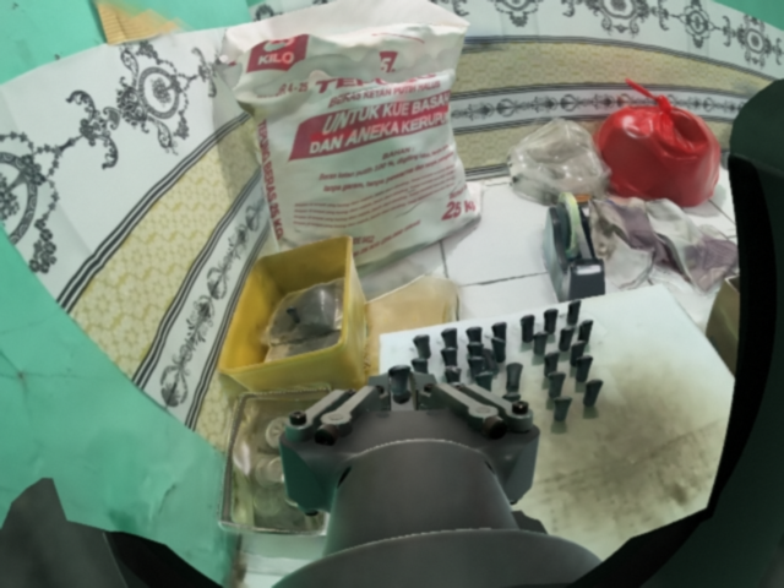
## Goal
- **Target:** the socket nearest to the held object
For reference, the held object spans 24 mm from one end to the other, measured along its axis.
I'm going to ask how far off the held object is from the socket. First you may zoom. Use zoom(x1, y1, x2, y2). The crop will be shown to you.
zoom(330, 340, 460, 470)
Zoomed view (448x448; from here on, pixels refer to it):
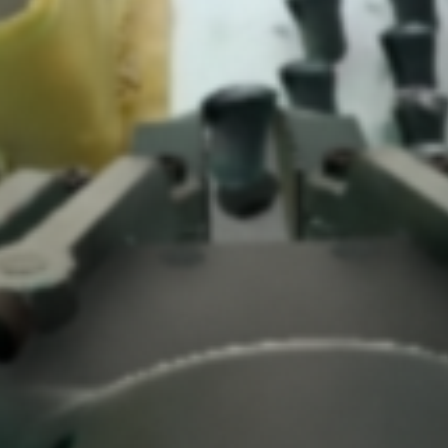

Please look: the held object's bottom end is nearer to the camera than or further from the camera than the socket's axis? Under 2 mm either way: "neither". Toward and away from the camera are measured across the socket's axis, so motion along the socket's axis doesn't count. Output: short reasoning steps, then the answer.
Lower end at [237, 166], socket at [247, 191]
Gap along the axis ≈ 20.6 mm
Pushed straight in, it lands at [256, 218]
Its miss has a component of 27.9 px nearer to the camera
Scale that way ≈ 4.04 px/mm
Offset = 27.9 / 4.04 = 6.9 mm
So: Nearer

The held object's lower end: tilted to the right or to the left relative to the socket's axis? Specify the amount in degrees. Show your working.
Lower end at [237, 166]
20 mm back along its center line: [239, 107]
If it were straight, that would be at [215, 109]
The difference has a component of 22.8 px to the right
At about 5.51 px/mm, that's 22.8 / 5.51 = 4.1 mm
Its tail end leans asin(4.1 / 20) = 12° that way, so its lower end points to the left
So: Left, 12°

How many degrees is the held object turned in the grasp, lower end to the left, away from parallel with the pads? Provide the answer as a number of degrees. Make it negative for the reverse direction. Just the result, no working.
1

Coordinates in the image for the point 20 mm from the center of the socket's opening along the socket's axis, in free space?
[227, 140]

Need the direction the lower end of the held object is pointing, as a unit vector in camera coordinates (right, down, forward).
[0.00, 0.74, 0.68]

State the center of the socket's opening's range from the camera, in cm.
26.3 cm

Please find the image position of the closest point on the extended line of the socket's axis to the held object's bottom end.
[227, 139]
